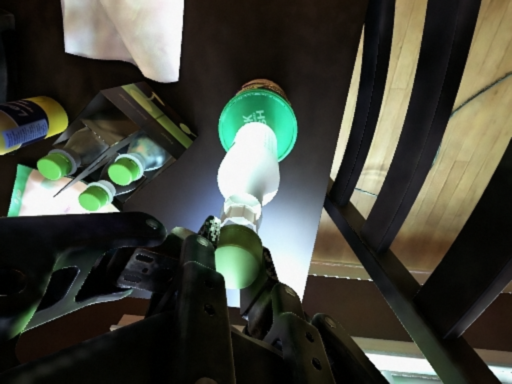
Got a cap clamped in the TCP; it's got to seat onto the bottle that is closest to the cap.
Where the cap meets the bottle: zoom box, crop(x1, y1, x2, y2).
crop(190, 190, 290, 290)
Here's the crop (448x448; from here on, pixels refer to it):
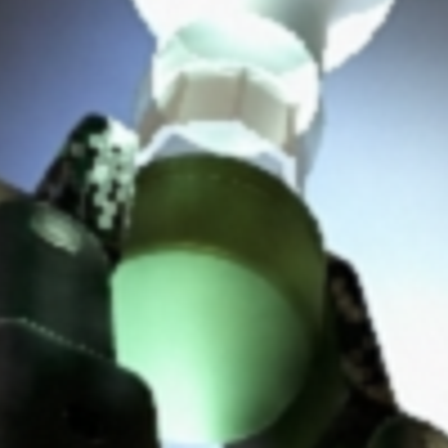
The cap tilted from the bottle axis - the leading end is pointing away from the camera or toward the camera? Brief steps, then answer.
Leading end at (206, 254)
10 mm back along its center line: (194, 312)
If it were straight, that would be at (193, 317)
The difference has a component of 5.3 px toward the camera
At about 6.92 px/mm, that's 5.3 / 6.92 = 0.8 mm
Its back end leans asin(0.8 / 10) = 5° that way, so its leading end points away from the camera
So: away
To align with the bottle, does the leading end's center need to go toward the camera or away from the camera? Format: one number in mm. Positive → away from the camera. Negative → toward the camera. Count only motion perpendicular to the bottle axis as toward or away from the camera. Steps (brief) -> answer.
Leading end at (206, 254), bottle at (214, 192)
Gap along the axis ≈ 11.2 mm
Pushed straight on, it lands at (218, 193)
Its miss has a component of 0.6 px away from the camera
Scale that way ≈ 6.43 px/mm
Offset = 0.6 / 6.43 = 0.1 mm
So: -0.1
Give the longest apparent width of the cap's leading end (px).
241 px
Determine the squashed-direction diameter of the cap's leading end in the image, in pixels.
195 px
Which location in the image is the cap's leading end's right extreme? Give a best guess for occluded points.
(323, 277)
